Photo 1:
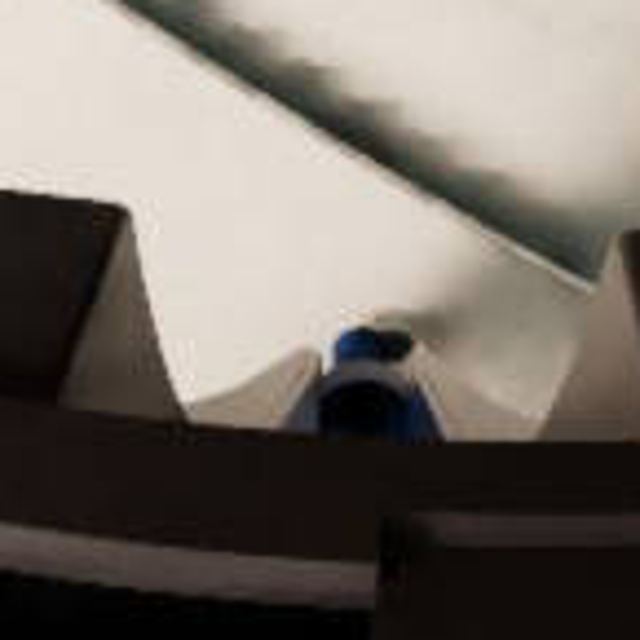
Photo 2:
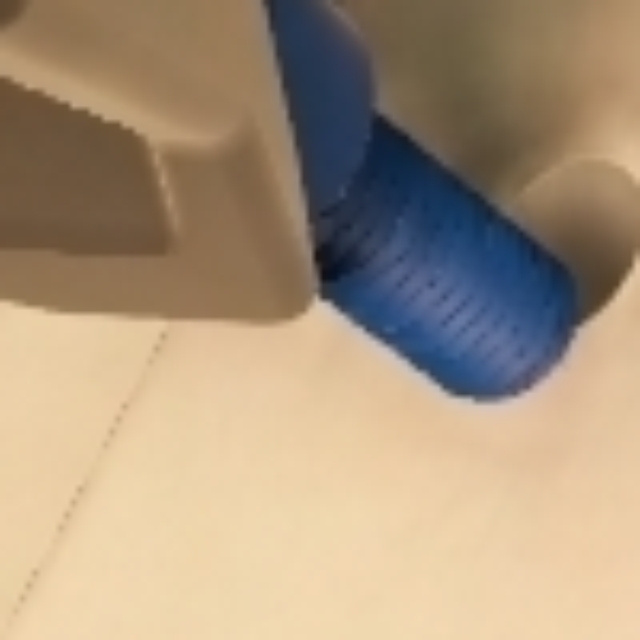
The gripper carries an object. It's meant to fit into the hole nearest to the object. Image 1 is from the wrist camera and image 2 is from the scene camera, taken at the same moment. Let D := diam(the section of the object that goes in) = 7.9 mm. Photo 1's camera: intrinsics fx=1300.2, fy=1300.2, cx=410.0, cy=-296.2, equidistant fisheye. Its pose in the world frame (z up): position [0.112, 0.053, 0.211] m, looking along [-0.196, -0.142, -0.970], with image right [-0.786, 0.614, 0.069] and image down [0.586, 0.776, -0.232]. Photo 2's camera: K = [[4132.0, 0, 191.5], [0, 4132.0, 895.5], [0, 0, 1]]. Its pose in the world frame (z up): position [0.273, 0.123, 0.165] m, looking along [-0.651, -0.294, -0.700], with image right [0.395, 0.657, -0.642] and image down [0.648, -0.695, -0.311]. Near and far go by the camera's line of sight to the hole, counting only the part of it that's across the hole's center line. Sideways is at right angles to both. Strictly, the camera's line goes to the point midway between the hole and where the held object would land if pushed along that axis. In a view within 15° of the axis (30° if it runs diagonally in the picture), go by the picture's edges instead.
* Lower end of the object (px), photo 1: (360, 351)
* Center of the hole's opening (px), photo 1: (391, 359)
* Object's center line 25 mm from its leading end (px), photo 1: (363, 417)
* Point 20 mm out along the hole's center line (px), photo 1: (400, 400)
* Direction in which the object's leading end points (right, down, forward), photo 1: [-0.05, 0.15, 0.99]
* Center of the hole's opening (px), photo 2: (562, 246)
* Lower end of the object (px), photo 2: (504, 327)
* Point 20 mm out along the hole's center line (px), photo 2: (293, 51)
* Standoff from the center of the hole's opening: 1.6 mm
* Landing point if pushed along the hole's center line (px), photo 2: (524, 341)
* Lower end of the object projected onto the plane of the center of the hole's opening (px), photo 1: (360, 348)
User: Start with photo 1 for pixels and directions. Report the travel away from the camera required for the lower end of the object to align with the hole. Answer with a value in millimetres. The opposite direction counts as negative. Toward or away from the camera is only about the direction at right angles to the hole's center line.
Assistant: 2.5
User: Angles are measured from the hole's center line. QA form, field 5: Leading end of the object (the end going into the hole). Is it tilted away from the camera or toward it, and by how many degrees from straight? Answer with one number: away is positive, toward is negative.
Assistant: -4°
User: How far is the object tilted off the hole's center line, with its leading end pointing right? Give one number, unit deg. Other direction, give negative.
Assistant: 2
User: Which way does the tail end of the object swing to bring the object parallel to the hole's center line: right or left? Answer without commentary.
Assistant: Right
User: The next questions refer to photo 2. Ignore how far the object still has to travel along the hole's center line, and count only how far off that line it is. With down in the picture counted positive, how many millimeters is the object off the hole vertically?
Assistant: 4.5 mm
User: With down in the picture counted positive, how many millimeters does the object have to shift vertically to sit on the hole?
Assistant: -4.5 mm
